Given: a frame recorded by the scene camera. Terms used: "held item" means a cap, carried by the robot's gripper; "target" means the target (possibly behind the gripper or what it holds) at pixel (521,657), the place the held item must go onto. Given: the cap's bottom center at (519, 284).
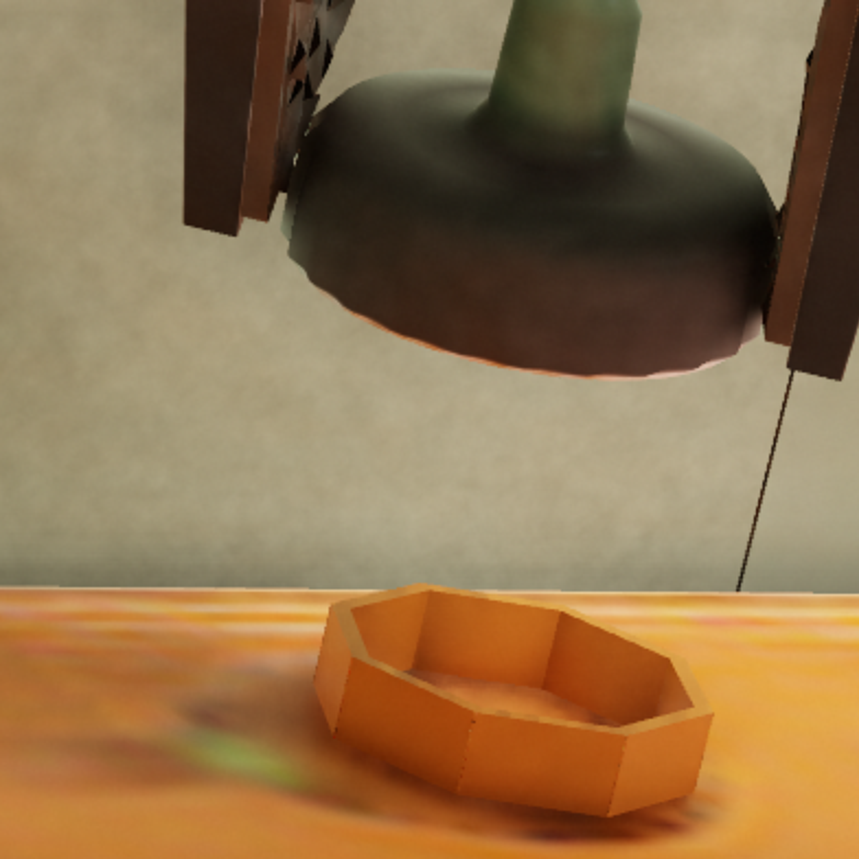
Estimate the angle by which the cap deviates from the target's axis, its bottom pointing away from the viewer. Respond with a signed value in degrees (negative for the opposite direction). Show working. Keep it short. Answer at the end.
Bottom at (519, 284)
20 mm back along its center line: (573, 28)
If it were straight, that would be at (580, 22)
The difference has a component of 6.3 px toward the viewer
At about 3.2 px/mm, that's 6.3 / 3.2 = 2.0 mm
Its rear end leans asin(2.0 / 20) = 6° that way, so its bottom points away from the viewer
Answer: 6
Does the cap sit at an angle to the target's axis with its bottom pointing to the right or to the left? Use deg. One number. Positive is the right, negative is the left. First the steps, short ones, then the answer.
Bottom at (519, 284)
20 mm back along its center line: (573, 28)
If it were straight, that would be at (580, 22)
The difference has a component of 5.3 px to the left
At about 13.94 px/mm, that's 5.3 / 13.94 = 0.4 mm
Its rear end leans asin(0.4 / 20) = 1° that way, so its bottom points to the right
Answer: 1
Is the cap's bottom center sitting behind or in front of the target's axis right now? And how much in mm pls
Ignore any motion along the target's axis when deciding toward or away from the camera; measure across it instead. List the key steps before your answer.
Bottom at (519, 284), target at (521, 657)
Gap along the axis ≈ 32.4 mm
Pushed straight on, it lands at (424, 693)
Its miss has a component of 57.2 px toward the viewer
Scale that way ≈ 4.2 px/mm
Offset = 57.2 / 4.2 = 13.6 mm
Answer: in front, 13.6 mm
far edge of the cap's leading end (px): (540, 200)
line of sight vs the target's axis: 72 deg
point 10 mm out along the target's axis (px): (550, 535)
